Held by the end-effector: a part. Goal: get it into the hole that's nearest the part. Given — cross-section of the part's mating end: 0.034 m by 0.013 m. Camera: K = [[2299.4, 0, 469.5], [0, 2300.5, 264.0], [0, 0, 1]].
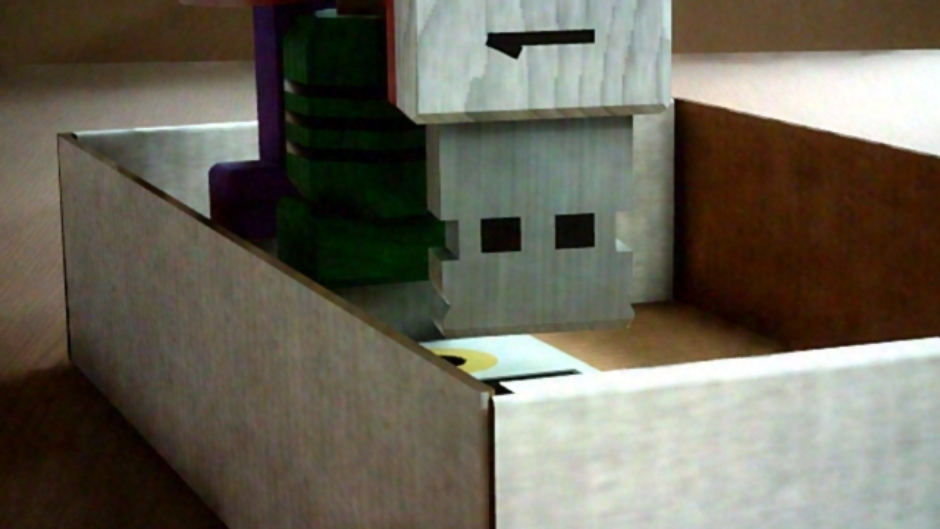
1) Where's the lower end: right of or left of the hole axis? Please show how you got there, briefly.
Lower end at (531, 327), hole at (488, 393)
Gap along the axis ≈ 12.3 mm
Pushed straight in, it lands at (532, 395)
Its miss has a component of 43.5 px right
Scale that way ≈ 5.64 px/mm
Offset = 43.5 / 5.64 = 7.7 mm
Answer: right

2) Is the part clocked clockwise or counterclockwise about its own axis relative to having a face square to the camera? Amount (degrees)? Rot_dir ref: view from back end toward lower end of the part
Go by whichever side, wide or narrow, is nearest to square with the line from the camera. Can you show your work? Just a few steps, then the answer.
Across its lower end, its midline runs from (437, 333) to (623, 322)
Square to the camera, that would run from (435, 328) to (626, 326)
So it's rolled about 12° counterclockwise
Answer: counterclockwise, 12°

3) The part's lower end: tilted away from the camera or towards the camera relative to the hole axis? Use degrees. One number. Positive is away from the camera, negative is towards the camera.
1

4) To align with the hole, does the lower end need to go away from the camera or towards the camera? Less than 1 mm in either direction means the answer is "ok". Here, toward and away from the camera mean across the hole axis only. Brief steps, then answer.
Lower end at (531, 327), hole at (488, 393)
Gap along the axis ≈ 12.3 mm
Pushed straight in, it lands at (532, 395)
Its miss has a component of 3.0 px towards the camera
Scale that way ≈ 1.34 px/mm
Offset = 3.0 / 1.34 = 2.2 mm
Answer: away

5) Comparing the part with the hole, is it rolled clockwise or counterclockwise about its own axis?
clockwise
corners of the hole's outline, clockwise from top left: (367, 393), (569, 371), (609, 393), (401, 415)
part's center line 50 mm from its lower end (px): (527, 43)
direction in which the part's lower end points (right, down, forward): [0.02, 0.98, 0.19]
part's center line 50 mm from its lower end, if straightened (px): (527, 42)
